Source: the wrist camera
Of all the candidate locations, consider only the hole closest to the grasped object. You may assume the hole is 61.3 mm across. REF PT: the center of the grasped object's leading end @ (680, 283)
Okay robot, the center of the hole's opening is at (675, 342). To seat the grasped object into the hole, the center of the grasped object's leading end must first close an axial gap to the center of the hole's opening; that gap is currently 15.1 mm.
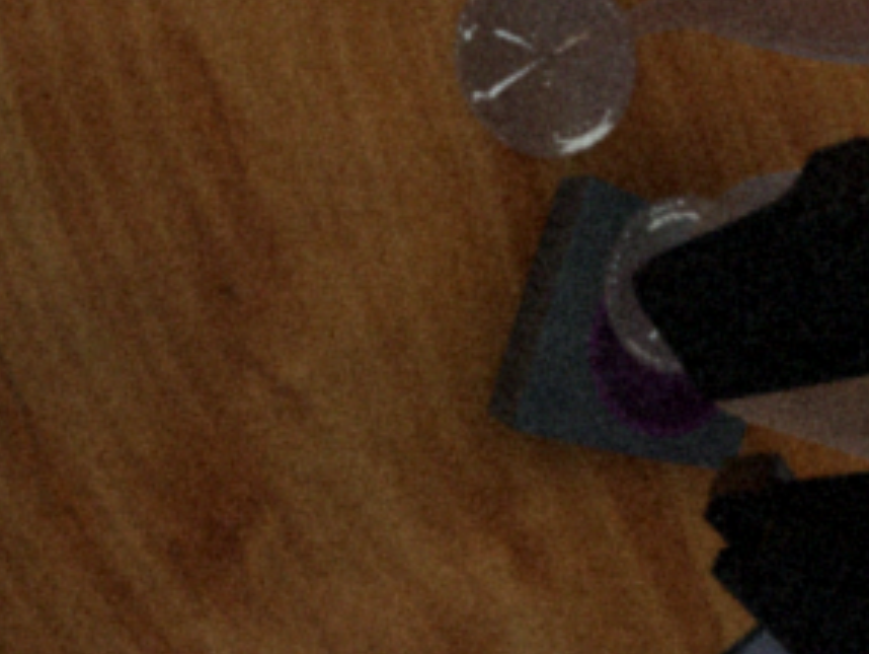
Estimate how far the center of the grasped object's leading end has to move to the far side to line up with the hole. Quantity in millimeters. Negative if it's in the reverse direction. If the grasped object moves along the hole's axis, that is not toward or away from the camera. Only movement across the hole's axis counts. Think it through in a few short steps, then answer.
Leading end at (680, 283), hole at (675, 342)
Gap along the axis ≈ 15.1 mm
Pushed straight in, it lands at (654, 280)
Its miss has a component of 33.0 px to the near side
Scale that way ≈ 2.42 px/mm
Offset = 33.0 / 2.42 = 13.6 mm
=> 13.6
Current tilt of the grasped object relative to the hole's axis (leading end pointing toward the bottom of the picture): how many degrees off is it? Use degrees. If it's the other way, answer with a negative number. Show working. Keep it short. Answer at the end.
Leading end at (680, 283)
10 mm back along its center line: (698, 286)
If it were straight, that would be at (699, 286)
The difference has a component of 0.5 px toward the bottom of the picture
At about 3.22 px/mm, that's 0.5 / 3.22 = 0.2 mm
Its tail end leans asin(0.2 / 10) = 1° that way, so its leading end points toward the top of the picture
=> -1
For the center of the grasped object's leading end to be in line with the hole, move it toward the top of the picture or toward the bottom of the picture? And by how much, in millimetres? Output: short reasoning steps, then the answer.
Leading end at (680, 283), hole at (675, 342)
Gap along the axis ≈ 15.1 mm
Pushed straight in, it lands at (654, 280)
Its miss has a component of 57.1 px toward the top of the picture
Scale that way ≈ 2.92 px/mm
Offset = 57.1 / 2.92 = 19.6 mm
=> Down, 19.6 mm
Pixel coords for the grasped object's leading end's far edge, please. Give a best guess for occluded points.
(746, 297)
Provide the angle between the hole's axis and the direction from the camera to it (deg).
37°
